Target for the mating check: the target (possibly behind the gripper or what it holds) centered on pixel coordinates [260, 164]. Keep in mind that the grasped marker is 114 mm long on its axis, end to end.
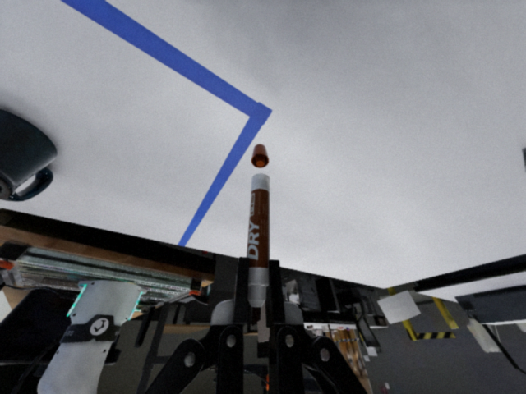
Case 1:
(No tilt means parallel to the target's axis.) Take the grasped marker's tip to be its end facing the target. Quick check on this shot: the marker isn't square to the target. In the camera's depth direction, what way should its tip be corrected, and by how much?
Away from the camera, 11°
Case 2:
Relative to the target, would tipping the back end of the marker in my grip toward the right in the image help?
Yes
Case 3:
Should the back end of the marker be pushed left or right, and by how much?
Right, 3°
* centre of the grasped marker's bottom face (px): (260, 179)
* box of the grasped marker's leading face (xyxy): [251, 173, 269, 184]
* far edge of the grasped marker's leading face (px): (261, 184)
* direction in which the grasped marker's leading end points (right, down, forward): [0.02, -0.86, 0.51]
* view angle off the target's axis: 37°
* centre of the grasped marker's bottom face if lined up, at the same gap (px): (260, 179)
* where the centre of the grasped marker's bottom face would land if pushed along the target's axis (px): (260, 163)
